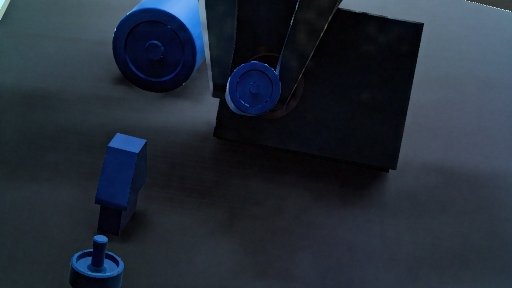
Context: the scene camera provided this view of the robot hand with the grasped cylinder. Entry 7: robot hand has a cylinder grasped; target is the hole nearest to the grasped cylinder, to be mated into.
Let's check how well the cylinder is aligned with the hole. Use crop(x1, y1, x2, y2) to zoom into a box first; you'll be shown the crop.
crop(140, 0, 330, 190)
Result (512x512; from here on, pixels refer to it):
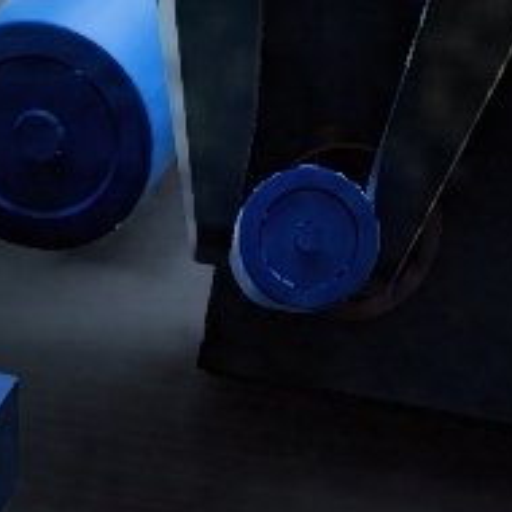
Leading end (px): (290, 250)
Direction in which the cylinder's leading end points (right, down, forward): [-0.04, -0.02, 1.00]
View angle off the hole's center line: 2°

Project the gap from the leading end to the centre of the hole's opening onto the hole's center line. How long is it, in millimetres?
Can't tell exactly from nearly end-on: roughly 0 to 25 mm. A look from the side would settle it.
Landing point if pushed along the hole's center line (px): (295, 251)

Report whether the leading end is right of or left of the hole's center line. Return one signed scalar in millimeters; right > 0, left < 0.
-6.0

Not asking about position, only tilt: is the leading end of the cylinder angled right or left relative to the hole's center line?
Left

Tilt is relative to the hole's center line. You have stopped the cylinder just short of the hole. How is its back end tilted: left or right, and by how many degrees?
Right, 4°

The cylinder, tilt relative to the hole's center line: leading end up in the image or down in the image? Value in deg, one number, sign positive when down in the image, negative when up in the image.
1

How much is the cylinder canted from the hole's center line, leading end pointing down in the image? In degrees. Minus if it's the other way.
1

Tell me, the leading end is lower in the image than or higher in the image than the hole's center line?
Lower
